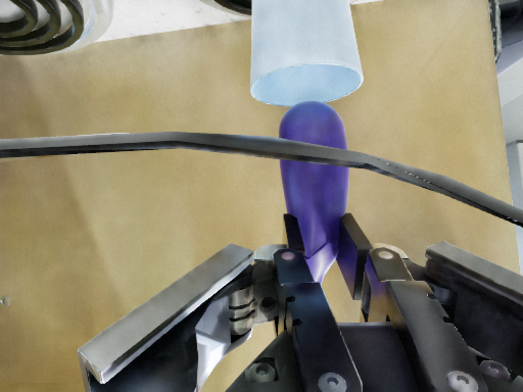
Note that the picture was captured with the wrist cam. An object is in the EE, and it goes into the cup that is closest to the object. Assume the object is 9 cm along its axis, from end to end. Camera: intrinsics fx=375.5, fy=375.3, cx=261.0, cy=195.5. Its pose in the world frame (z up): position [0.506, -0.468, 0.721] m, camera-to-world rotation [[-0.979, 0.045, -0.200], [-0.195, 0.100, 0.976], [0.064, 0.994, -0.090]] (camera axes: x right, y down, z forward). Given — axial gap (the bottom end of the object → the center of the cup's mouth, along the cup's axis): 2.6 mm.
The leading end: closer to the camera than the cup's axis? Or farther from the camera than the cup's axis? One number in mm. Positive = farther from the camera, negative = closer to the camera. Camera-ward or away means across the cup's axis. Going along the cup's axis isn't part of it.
10.1
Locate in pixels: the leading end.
[308, 101]
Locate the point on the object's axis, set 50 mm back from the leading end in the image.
[316, 209]
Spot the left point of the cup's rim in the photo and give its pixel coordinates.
[253, 94]
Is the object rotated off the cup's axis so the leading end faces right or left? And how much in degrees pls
0°
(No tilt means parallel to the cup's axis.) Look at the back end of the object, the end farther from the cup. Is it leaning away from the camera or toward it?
Away
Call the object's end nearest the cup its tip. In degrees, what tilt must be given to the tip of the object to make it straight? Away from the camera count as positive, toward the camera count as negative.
+3°
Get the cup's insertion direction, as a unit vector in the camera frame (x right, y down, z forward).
[-0.06, -0.99, 0.09]
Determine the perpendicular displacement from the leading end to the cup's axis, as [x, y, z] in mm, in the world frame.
[4.1, -9.3, 0.0]
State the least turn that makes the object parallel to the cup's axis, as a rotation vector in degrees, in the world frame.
[3, 1, 0]
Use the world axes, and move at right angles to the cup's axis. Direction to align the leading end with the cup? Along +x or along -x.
+x
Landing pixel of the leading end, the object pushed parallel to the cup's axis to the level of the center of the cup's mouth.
[308, 95]
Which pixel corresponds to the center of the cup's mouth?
[305, 88]
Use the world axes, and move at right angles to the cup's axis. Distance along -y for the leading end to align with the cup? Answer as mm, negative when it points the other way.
9.3
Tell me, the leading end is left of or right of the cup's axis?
right
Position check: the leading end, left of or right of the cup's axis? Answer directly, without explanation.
right
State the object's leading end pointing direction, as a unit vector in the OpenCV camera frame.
[-0.07, -1.00, 0.03]
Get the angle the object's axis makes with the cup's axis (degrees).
3°
